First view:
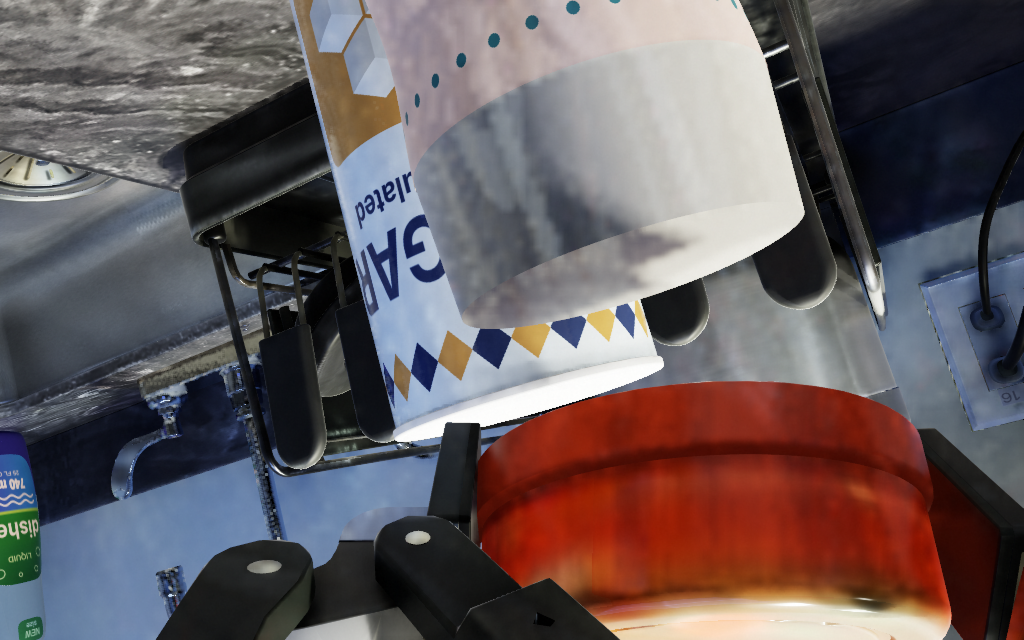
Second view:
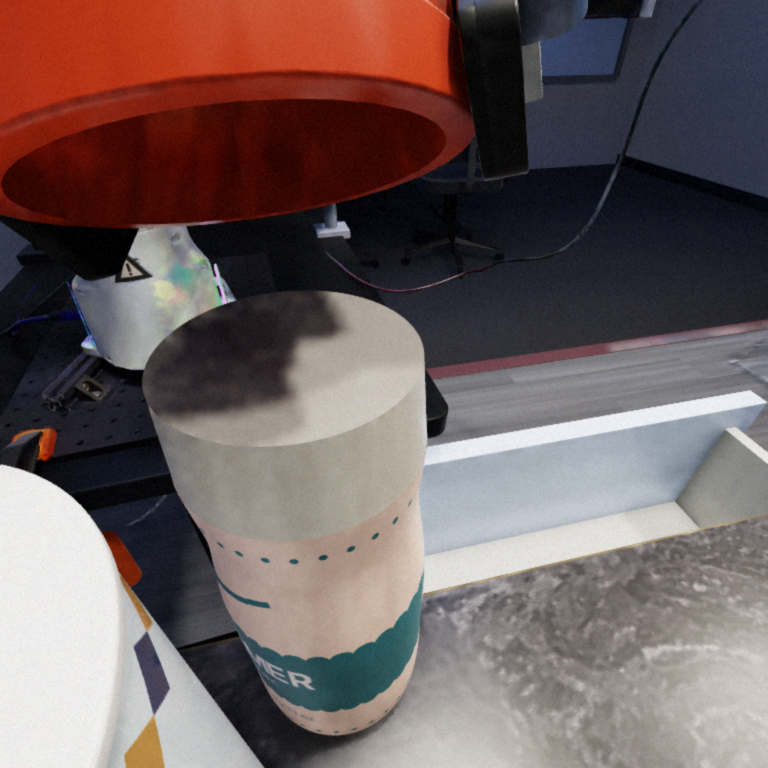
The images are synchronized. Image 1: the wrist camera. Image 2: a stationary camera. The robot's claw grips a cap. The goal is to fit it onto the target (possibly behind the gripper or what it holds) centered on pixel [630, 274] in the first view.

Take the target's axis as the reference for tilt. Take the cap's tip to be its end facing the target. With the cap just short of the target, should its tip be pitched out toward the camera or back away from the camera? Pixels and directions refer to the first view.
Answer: Out toward the camera
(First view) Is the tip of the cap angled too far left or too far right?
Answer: Too far right
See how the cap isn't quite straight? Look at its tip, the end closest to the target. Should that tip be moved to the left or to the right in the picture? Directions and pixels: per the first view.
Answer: Left
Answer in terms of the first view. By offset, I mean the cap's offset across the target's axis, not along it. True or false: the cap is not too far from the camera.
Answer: False
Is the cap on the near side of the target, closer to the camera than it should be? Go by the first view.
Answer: No
